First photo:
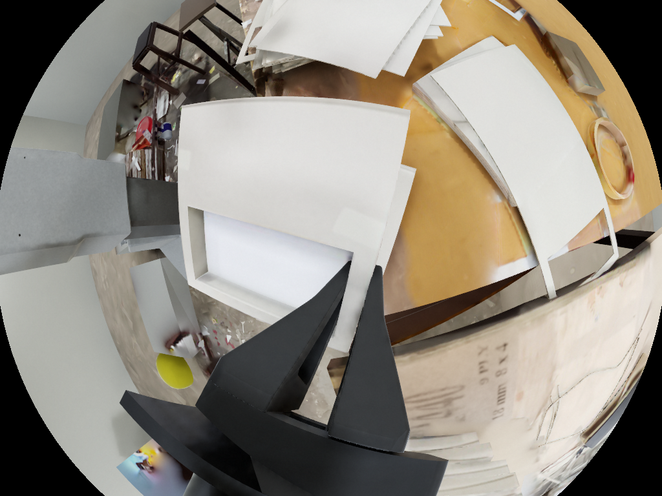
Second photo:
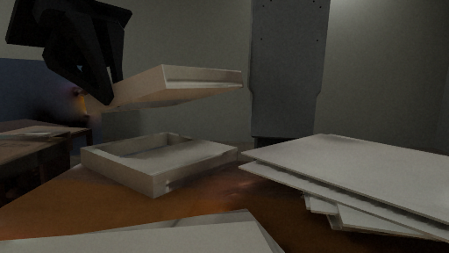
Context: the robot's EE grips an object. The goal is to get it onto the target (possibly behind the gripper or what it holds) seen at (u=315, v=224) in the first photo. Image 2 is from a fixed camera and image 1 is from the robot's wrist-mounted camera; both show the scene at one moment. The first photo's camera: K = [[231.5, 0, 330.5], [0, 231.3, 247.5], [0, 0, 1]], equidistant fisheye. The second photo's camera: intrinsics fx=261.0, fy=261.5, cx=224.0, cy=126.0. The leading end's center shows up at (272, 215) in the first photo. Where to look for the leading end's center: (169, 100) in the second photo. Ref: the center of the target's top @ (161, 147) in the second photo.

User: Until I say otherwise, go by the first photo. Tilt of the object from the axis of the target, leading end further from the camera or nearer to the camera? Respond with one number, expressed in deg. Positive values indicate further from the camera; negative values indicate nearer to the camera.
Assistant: -4

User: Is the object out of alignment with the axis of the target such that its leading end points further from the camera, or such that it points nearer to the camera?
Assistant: Nearer

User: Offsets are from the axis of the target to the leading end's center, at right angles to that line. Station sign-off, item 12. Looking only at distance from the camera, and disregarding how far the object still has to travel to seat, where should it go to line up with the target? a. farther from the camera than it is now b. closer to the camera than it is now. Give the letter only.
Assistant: b

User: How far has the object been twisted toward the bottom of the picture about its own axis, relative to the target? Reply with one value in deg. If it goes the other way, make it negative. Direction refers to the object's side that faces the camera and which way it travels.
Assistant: -3

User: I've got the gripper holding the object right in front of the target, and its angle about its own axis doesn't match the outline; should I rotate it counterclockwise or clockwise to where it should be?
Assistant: Rotate it 3° clockwise.

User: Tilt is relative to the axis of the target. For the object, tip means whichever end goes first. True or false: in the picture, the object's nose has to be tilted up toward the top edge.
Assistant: False
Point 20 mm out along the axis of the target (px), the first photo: (305, 224)
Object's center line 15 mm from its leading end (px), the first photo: (257, 222)
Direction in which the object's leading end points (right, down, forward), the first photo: [0.30, -0.36, 0.88]
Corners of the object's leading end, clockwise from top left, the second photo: (87, 114), (166, 88), (244, 87), (171, 106)
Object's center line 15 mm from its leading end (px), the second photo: (166, 86)
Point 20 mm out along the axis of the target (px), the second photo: (161, 129)
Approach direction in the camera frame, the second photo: [-0.03, 0.98, 0.19]
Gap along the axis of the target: 51.5 mm
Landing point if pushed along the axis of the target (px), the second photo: (169, 146)
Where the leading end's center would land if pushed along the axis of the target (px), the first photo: (305, 217)
